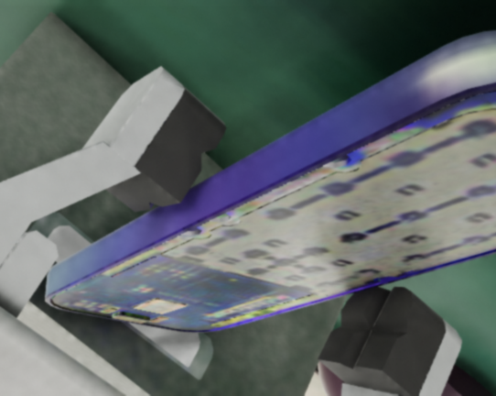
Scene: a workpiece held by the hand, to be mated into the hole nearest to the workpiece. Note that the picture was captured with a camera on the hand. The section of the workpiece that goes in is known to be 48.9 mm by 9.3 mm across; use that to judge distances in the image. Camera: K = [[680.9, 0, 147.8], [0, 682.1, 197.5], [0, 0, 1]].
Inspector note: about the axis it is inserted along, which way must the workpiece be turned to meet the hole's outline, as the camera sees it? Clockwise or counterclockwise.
clockwise
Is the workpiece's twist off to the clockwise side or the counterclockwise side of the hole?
counterclockwise
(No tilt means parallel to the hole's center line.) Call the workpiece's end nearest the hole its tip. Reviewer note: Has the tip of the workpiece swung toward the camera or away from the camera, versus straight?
The tip has swung 6.2° toward the camera.
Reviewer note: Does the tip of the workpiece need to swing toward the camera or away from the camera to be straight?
The tip needs to swing 6.2° away from the camera.
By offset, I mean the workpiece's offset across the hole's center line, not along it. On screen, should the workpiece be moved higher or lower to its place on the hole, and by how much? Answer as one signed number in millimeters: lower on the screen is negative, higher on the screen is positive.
+2.3 mm
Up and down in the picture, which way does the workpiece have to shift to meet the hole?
Up
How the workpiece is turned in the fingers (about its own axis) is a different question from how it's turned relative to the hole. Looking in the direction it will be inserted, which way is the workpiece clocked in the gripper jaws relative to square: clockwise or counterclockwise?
Counterclockwise
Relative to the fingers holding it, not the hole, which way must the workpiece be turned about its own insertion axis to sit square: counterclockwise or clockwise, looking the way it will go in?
Clockwise
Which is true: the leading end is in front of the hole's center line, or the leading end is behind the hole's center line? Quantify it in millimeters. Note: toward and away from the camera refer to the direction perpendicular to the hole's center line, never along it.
In front, 2.3 mm
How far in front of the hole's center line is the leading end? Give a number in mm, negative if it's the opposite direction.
2.3
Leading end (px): [123, 306]
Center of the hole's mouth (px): [125, 296]
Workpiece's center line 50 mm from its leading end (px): [260, 253]
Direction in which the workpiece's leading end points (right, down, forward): [-0.55, 0.32, 0.77]
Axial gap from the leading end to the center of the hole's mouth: 2.1 mm
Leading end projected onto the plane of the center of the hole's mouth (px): [119, 307]
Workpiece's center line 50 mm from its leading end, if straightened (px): [245, 281]
